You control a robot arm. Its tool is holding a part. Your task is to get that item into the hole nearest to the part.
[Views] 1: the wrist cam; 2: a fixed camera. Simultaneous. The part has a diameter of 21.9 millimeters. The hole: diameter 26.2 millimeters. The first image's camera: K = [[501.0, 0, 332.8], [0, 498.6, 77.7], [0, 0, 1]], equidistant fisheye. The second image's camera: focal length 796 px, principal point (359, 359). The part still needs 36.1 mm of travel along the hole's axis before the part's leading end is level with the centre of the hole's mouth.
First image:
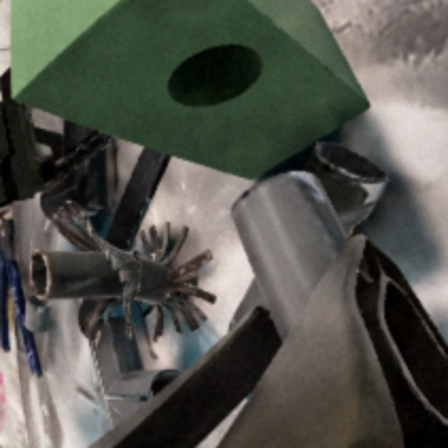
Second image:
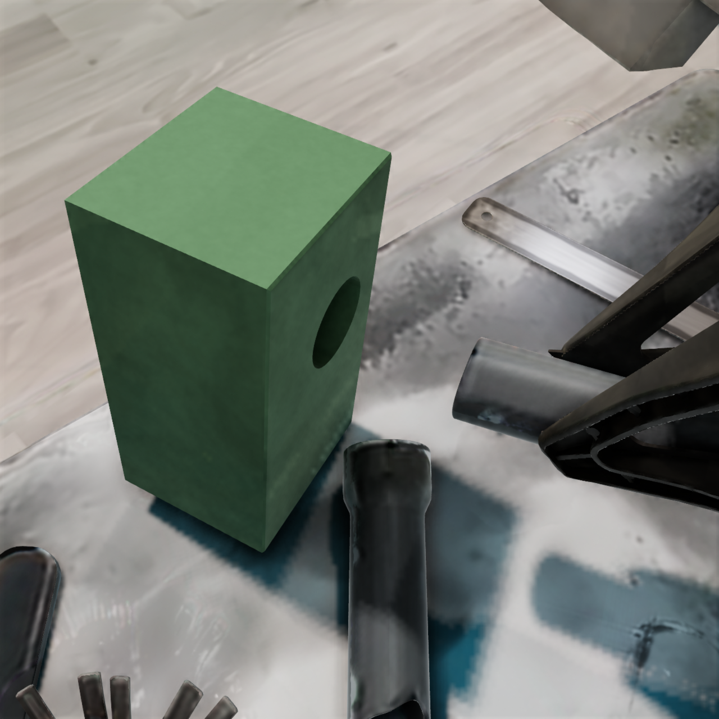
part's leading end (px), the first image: (274, 196)
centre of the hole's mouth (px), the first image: (216, 77)
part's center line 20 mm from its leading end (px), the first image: (307, 271)
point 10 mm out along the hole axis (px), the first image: (226, 108)
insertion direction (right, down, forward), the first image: [-0.40, -0.78, 0.48]
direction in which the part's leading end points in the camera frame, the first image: [-0.41, -0.70, 0.58]
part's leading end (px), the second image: (465, 377)
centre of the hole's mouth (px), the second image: (337, 322)
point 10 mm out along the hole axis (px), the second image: (371, 337)
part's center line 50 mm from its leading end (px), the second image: (666, 436)
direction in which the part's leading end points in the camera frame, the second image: [-0.92, -0.28, 0.27]
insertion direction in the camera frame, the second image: [-0.89, -0.40, 0.24]
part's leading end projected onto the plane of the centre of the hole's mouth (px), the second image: (340, 322)
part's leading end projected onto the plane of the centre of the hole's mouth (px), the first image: (227, 75)

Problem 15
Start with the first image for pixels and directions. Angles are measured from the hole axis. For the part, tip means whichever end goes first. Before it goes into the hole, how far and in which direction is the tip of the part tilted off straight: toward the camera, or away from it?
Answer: 7° away from the camera

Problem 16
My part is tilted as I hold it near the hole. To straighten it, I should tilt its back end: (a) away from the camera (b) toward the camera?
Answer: a

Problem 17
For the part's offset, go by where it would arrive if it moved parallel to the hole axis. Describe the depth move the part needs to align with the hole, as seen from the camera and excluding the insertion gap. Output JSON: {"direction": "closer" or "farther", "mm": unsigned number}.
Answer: {"direction": "closer", "mm": 0.7}

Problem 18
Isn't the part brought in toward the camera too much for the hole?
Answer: No

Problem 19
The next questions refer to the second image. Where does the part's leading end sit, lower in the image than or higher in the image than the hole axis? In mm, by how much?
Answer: higher, 0.6 mm

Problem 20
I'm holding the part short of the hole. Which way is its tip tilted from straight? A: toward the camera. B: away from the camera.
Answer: B
